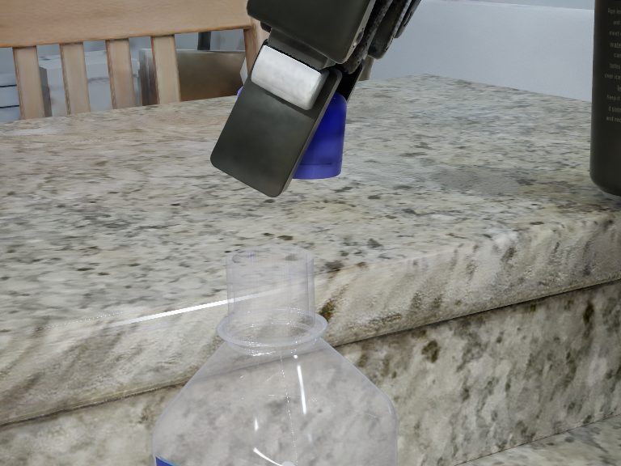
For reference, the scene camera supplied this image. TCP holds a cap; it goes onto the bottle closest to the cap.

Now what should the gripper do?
Swing the cap's tail end 7 deg to the left, pivoting on its bottom. Shift the cap 5.5 mm to the left. Then guide it straight on.
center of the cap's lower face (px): [285, 167]
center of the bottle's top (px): [269, 257]
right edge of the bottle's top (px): [314, 255]
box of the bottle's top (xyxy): [225, 245, 313, 270]
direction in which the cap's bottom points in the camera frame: [-0.10, 0.96, 0.24]
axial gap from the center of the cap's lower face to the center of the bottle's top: 26.2 mm
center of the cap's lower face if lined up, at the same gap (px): [266, 167]
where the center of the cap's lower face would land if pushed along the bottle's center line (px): [288, 256]
